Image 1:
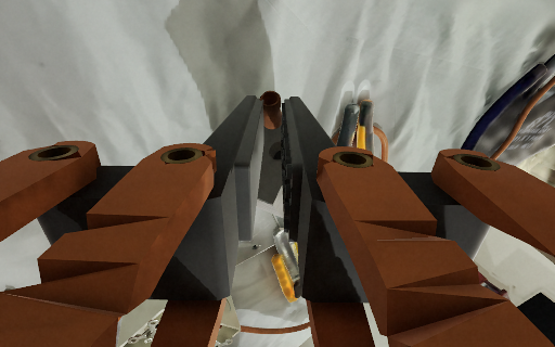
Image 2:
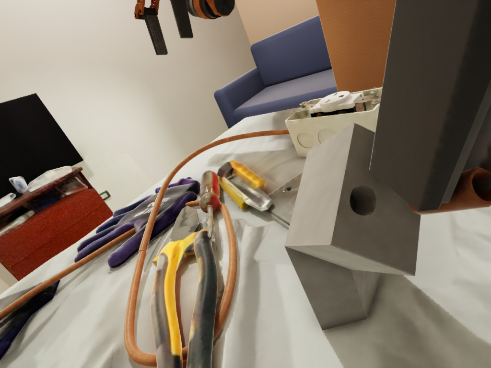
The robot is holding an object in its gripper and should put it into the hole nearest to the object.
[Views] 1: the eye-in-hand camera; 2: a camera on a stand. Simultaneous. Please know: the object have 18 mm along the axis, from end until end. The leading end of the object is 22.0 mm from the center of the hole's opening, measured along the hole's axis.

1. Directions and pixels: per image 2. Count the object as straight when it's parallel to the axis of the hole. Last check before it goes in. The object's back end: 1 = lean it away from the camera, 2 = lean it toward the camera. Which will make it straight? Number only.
1
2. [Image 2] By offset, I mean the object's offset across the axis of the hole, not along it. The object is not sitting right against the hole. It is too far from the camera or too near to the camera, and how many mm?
Too near to the camera, by 1.5 mm.
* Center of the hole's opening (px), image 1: x=279, y=150
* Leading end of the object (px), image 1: x=273, y=122
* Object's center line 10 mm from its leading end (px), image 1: x=271, y=109
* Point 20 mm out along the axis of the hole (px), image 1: x=271, y=131
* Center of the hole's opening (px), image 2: x=362, y=200
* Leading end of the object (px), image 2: x=418, y=199
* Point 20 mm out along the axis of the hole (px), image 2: x=412, y=188
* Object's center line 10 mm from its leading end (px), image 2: x=451, y=192
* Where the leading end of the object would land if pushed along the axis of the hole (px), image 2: x=362, y=210
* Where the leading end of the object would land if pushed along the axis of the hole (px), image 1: x=281, y=144
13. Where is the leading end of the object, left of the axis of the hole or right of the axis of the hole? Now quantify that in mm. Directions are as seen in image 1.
2.2 mm right
